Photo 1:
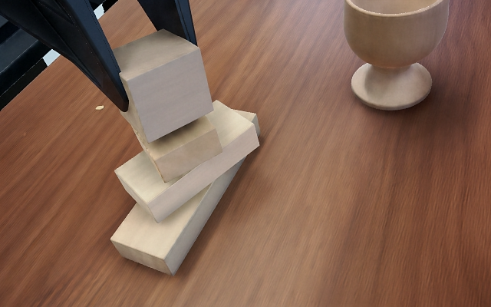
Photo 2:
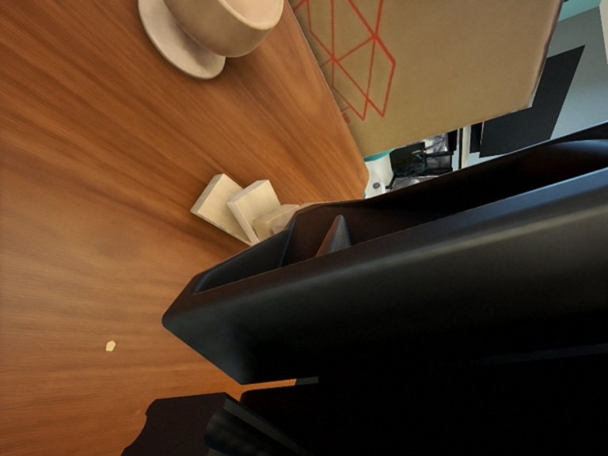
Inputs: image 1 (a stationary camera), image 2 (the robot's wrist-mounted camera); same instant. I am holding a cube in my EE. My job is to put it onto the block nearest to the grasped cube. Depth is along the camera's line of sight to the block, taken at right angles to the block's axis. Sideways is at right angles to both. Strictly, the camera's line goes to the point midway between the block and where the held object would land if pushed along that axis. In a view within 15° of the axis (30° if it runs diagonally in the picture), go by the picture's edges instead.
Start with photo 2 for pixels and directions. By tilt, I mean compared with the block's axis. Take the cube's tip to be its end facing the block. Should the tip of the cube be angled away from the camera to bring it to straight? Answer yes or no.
no
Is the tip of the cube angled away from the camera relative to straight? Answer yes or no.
yes
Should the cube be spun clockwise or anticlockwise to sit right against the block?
clockwise
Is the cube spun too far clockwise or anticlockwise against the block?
anticlockwise
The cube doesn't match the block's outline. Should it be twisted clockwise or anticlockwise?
clockwise
